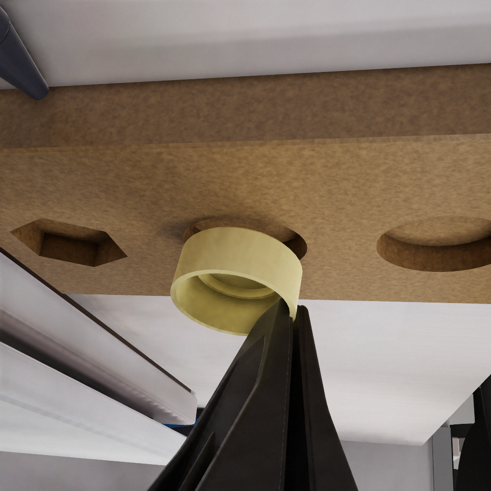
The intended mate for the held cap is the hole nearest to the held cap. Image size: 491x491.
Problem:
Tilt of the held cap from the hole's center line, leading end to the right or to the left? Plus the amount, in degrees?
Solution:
Right, 6°
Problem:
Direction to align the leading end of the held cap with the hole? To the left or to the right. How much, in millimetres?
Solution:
Right, 0.2 mm
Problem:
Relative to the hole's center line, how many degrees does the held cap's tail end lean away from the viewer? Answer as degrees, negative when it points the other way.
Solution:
-11
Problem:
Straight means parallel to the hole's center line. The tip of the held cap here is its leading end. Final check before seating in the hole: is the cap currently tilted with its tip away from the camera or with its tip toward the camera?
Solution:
It is tilted with its tip 11° away from the camera.
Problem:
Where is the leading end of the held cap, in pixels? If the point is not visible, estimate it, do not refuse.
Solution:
(242, 261)
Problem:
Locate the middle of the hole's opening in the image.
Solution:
(244, 245)
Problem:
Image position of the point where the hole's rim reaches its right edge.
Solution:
(306, 251)
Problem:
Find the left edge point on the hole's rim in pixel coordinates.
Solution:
(182, 239)
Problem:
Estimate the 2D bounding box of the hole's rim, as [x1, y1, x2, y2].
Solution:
[183, 216, 306, 269]
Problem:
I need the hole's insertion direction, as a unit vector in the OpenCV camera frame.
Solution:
[0.09, -0.91, 0.41]
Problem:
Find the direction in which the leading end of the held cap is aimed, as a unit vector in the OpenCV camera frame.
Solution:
[0.18, -0.80, 0.57]
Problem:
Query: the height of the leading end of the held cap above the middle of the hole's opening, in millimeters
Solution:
6.2 mm
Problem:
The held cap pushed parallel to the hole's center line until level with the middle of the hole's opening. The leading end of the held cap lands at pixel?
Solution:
(244, 239)
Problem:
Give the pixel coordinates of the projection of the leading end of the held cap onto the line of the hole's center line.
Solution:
(242, 267)
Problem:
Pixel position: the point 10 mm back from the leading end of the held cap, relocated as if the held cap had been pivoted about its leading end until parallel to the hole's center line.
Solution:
(238, 298)
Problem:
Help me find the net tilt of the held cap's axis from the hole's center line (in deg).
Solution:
12°
